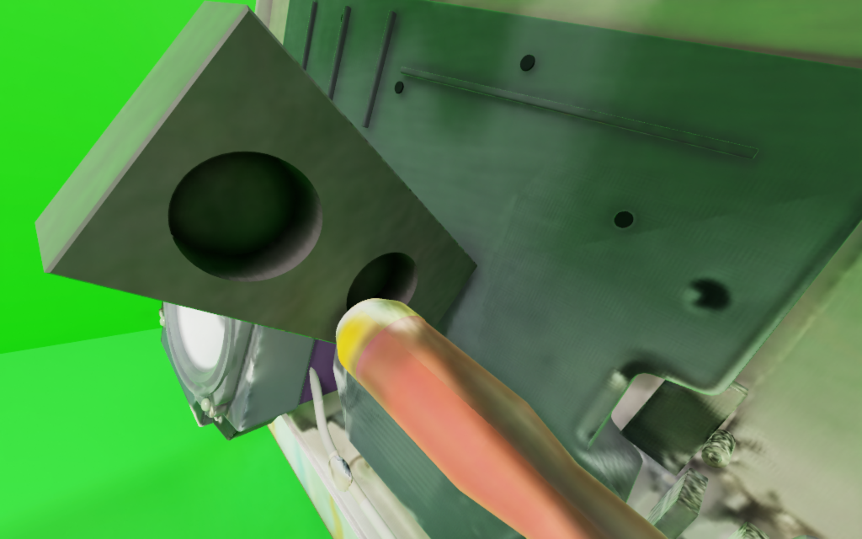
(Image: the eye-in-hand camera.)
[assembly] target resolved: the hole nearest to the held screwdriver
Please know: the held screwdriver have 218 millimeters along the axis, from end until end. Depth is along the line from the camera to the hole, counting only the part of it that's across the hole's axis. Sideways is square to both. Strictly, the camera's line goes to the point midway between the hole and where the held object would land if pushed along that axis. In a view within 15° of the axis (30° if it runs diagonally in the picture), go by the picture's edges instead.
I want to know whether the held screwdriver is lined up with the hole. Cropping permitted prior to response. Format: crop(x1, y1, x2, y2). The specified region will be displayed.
crop(140, 59, 620, 539)
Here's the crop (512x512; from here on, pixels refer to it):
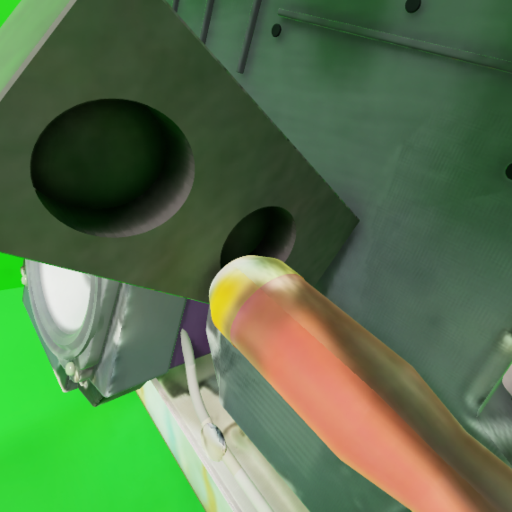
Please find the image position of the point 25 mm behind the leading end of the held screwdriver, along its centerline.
(289, 331)
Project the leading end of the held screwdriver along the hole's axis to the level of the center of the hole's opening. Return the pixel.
(233, 277)
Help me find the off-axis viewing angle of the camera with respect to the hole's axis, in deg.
53
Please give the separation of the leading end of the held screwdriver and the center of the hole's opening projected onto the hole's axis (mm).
2.2
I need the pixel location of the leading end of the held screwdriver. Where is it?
(237, 281)
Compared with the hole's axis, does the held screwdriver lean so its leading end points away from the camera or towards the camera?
Towards
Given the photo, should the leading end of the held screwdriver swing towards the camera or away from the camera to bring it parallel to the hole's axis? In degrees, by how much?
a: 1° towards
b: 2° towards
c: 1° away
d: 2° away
d
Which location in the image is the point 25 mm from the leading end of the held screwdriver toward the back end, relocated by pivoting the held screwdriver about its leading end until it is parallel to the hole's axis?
(289, 328)
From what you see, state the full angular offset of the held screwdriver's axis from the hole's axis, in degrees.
3
